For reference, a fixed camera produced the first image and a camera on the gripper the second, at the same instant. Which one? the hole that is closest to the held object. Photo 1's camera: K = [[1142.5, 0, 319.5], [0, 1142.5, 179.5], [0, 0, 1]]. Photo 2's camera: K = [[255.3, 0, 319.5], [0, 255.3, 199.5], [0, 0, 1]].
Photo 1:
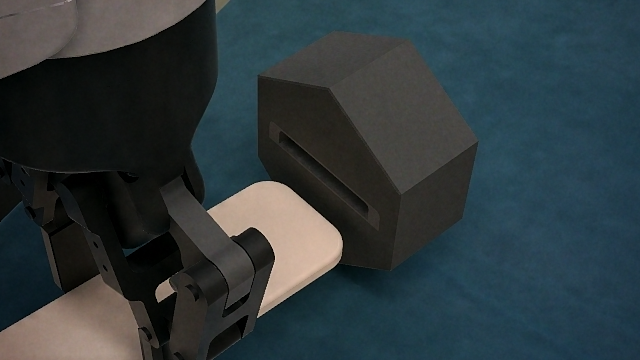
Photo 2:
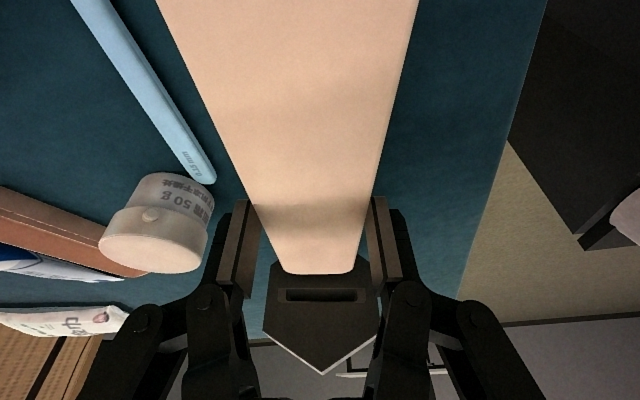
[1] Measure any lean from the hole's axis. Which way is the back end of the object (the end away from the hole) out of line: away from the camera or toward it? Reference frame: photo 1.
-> Toward it
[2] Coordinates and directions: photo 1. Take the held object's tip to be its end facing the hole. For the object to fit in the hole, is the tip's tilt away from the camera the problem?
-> Yes
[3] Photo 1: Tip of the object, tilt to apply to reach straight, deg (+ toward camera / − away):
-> 3°
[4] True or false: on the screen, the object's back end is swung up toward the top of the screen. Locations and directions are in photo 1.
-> True
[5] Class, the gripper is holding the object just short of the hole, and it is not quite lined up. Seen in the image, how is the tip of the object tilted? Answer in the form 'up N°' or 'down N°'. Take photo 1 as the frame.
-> down 2°
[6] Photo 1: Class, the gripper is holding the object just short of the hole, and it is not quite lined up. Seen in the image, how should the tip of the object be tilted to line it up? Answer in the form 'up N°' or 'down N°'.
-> up 2°
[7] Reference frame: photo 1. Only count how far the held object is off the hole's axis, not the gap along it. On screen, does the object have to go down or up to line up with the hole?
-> Up
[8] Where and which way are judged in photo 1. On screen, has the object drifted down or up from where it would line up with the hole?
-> Down
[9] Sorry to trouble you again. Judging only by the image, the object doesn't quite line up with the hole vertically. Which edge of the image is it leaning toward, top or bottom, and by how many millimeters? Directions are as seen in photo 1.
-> Bottom, 10.4 mm
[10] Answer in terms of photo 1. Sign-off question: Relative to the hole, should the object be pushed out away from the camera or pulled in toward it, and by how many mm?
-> In toward the camera, 13.0 mm
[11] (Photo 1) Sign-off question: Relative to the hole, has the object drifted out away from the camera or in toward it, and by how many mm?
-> Out away from the camera, 13.0 mm
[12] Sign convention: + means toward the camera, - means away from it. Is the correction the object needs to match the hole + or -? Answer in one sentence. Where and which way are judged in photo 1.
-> The correction is +.
